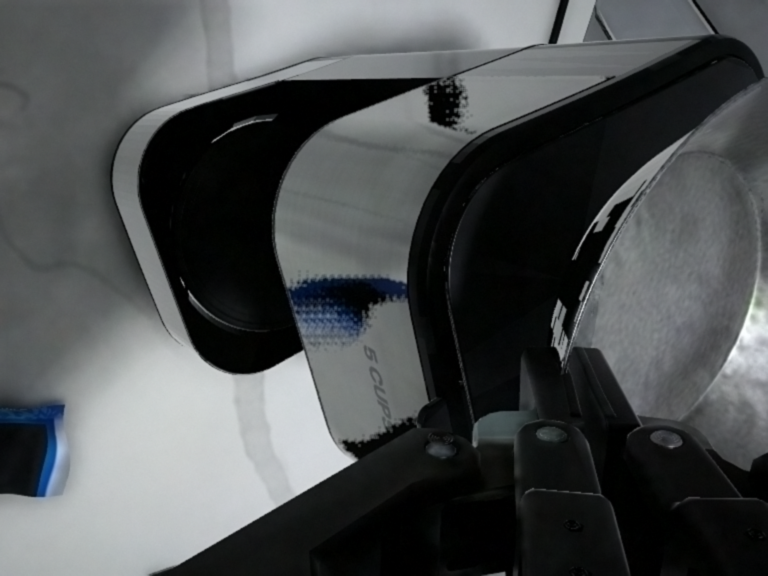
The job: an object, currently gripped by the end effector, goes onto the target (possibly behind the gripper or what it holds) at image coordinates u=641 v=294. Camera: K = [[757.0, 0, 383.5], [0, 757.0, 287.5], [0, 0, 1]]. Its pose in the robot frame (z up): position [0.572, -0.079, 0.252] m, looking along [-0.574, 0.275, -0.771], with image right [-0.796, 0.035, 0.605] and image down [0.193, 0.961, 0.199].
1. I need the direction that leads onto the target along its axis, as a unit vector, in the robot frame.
[0.00, 0.00, -1.00]
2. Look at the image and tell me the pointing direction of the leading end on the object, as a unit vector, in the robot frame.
[-0.04, -0.10, -0.99]
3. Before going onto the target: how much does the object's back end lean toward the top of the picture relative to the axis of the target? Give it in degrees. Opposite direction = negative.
-6
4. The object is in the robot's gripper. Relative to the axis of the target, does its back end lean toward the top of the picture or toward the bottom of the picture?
down
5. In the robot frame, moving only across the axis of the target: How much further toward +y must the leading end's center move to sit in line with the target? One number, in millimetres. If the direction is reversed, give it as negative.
5.7
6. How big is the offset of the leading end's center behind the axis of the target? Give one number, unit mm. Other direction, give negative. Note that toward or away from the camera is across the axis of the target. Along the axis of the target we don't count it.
-23.9
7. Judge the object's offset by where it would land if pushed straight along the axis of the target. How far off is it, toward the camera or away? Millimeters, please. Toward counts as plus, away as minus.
+23.9 mm
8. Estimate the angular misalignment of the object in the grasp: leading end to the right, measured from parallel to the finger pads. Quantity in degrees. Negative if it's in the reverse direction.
-38
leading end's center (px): (656, 306)
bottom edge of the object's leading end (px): (601, 452)
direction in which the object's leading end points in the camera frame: [-0.57, -0.30, 0.76]
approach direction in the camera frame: [-0.60, -0.20, 0.77]
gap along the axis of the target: 20.8 mm
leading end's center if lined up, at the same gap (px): (701, 308)
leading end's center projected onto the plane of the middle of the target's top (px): (595, 291)
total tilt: 6 degrees
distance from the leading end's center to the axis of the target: 24.0 mm
